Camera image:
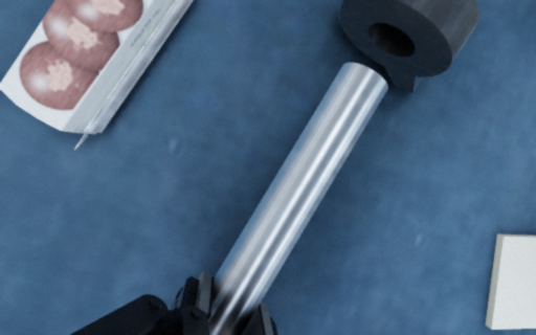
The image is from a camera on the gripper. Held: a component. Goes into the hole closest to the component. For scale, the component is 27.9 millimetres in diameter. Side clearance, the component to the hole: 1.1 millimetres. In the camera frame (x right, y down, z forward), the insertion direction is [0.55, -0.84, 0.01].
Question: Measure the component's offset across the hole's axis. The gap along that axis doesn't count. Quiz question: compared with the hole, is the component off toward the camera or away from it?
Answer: Toward it
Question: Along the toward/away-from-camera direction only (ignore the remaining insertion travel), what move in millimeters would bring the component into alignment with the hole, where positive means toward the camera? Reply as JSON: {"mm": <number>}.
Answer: {"mm": -10.9}
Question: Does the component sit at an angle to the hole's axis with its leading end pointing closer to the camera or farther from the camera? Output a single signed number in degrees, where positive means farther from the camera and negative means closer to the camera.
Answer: 2
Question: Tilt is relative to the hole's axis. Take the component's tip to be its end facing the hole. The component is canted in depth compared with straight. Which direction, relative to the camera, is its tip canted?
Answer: Away from the camera
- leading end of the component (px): [364, 77]
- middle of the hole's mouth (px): [391, 40]
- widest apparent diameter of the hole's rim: 52 px
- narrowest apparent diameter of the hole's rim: 26 px
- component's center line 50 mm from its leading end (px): [318, 154]
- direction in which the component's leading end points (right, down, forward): [0.52, -0.85, 0.05]
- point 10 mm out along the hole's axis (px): [381, 54]
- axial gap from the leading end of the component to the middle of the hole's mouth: 30.9 mm
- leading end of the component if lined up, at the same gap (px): [362, 84]
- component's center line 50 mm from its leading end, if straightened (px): [315, 152]
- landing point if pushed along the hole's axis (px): [395, 31]
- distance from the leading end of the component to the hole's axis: 11.0 mm
